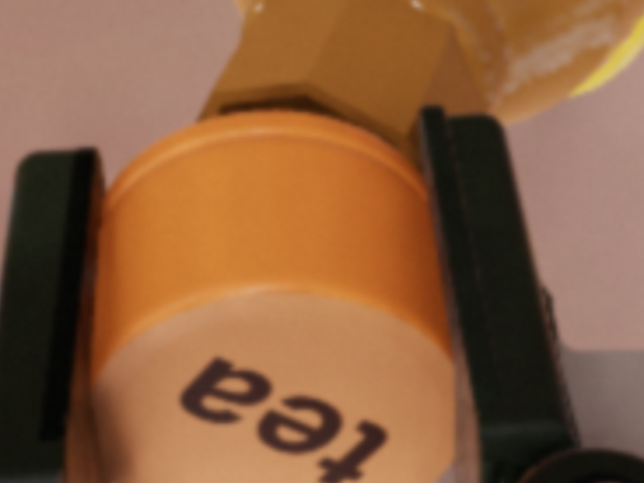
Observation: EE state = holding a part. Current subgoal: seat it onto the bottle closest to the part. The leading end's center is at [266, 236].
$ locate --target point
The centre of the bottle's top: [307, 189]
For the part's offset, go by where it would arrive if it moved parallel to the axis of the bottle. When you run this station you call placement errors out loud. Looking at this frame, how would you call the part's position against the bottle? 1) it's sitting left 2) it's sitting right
1
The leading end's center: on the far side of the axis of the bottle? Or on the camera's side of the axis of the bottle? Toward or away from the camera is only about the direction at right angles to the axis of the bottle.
far side
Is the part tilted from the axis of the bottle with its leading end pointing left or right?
left
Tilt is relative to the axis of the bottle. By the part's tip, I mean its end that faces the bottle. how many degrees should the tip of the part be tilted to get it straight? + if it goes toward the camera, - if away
+8°
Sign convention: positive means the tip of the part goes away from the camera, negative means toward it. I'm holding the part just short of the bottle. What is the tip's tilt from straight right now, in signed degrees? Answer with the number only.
8
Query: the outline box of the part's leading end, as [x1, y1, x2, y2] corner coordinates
[92, 103, 439, 352]
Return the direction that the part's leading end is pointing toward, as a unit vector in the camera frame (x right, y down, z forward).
[-0.01, -0.57, 0.82]
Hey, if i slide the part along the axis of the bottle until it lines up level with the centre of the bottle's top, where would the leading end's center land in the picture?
[289, 188]
